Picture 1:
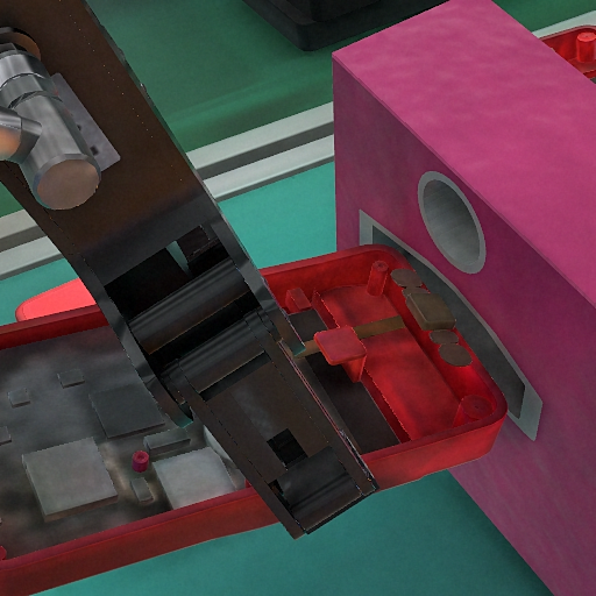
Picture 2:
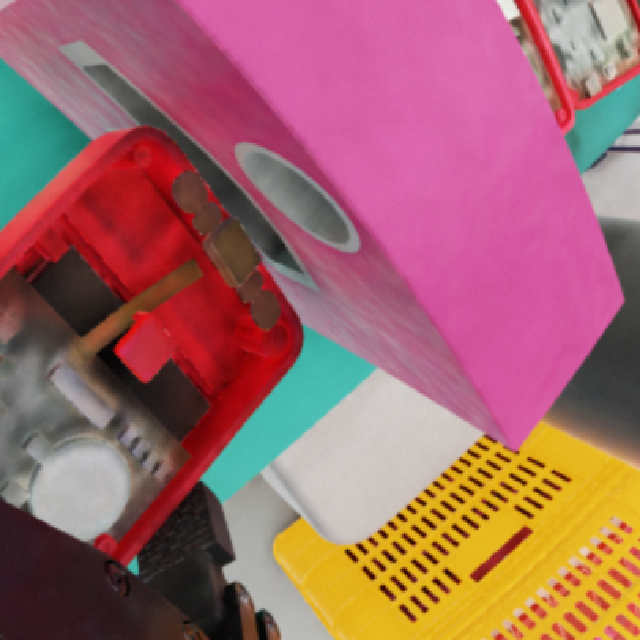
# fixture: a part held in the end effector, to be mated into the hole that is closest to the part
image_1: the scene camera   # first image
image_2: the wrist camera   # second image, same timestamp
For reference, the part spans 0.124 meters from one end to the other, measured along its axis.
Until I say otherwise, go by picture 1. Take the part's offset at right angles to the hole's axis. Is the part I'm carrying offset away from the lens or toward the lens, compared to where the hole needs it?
It's offset toward the lens.
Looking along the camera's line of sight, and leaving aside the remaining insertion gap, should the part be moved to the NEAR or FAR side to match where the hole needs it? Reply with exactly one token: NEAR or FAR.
FAR
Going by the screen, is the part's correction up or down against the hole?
The correction is up on the screen.
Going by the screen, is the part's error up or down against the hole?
The error is down on the screen.
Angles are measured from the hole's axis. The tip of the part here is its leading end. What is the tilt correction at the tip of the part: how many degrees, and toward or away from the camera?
6° toward the camera
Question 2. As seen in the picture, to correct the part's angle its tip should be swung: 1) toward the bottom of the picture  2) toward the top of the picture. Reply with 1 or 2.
2
